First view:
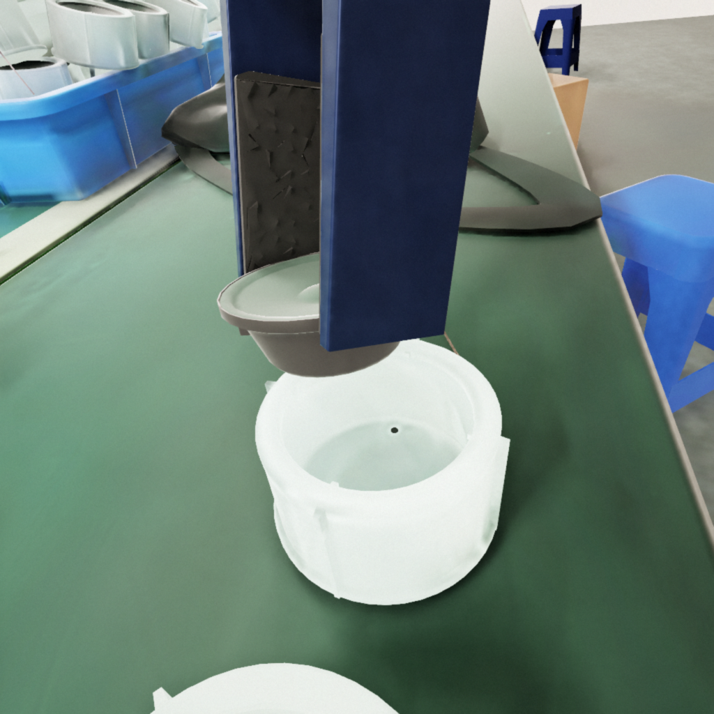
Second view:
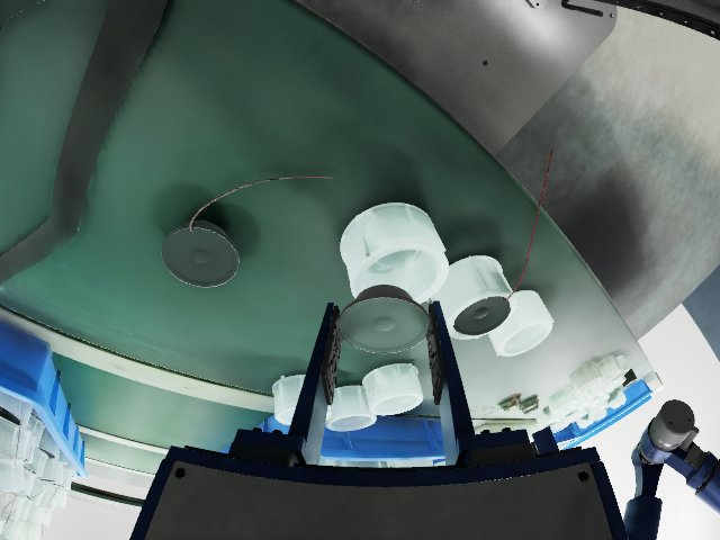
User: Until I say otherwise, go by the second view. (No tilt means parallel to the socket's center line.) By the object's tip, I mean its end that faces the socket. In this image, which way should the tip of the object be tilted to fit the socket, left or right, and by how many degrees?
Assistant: Left, 11 degrees
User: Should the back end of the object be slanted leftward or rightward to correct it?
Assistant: It should be slanted rightward.
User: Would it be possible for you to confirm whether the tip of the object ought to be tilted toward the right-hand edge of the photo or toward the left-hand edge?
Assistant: It ought to be tilted toward the left-hand edge.
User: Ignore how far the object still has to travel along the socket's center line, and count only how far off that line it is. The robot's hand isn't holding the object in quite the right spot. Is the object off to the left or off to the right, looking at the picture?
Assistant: It's off to the left.
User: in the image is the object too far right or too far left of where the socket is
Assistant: too far left
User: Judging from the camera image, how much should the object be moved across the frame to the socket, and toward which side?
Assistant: 13.8 mm toward the right
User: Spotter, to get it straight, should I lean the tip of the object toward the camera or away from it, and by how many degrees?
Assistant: Toward the camera, 6°
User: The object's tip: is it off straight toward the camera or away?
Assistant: Away, by 6°.
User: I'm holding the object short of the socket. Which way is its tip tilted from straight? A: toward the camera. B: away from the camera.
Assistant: B
